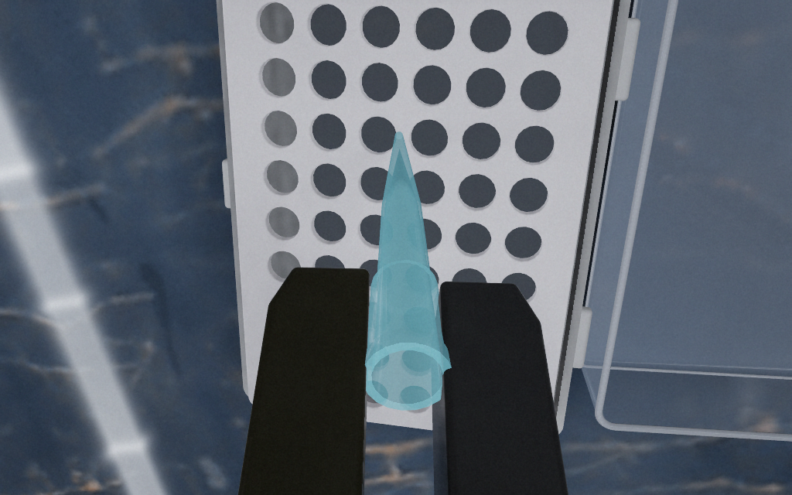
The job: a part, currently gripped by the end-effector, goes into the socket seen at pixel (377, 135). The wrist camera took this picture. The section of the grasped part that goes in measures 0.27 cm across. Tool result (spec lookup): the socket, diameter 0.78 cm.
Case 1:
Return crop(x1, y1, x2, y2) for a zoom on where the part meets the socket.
crop(310, 40, 480, 210)
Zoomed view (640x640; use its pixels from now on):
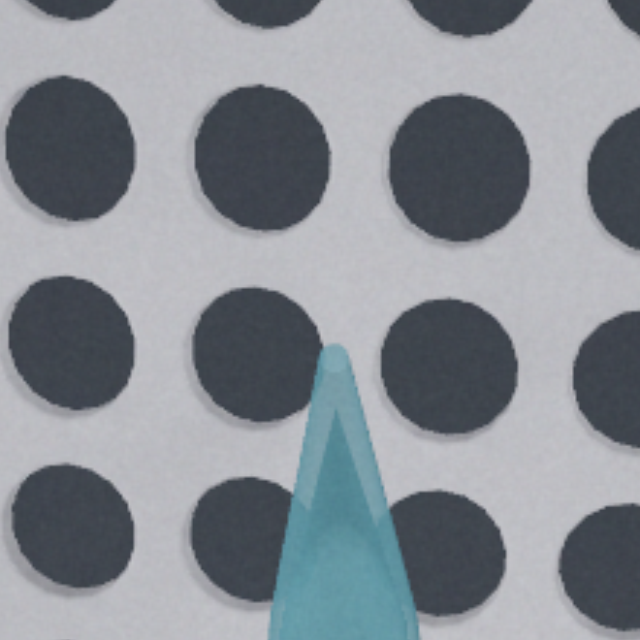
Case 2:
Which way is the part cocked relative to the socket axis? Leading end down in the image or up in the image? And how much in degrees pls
Up, 10°
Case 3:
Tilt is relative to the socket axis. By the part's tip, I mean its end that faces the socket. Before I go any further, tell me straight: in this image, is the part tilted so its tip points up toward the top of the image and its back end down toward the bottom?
Yes
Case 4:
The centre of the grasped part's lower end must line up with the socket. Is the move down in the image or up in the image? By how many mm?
Down, 1 mm
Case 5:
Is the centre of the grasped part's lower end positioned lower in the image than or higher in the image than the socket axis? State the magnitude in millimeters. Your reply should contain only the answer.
Higher, 1 mm
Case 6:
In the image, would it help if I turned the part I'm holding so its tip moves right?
Yes
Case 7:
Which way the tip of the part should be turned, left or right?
It should be turned to the right.
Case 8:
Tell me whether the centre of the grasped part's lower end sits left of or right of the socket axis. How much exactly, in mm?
Right, 5 mm
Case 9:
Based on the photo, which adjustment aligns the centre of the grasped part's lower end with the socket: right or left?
Left
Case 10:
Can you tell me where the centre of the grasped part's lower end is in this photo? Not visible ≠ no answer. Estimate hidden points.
(334, 358)
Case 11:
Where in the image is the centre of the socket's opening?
(253, 359)
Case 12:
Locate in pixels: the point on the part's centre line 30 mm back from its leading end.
(343, 612)
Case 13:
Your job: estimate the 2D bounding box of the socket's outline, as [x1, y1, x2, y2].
[184, 287, 323, 429]
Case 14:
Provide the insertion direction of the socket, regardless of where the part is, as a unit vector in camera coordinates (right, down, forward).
[0.16, -0.35, 0.92]
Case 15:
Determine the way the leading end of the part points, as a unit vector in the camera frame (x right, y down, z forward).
[-0.01, -0.51, 0.86]
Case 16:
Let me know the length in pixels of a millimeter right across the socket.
18.0
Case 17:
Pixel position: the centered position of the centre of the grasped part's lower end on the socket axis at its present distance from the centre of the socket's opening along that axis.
(243, 369)
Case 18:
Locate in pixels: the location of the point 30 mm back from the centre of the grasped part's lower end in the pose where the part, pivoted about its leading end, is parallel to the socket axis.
(219, 491)
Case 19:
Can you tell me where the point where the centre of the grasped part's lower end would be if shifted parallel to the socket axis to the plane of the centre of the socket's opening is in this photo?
(342, 348)
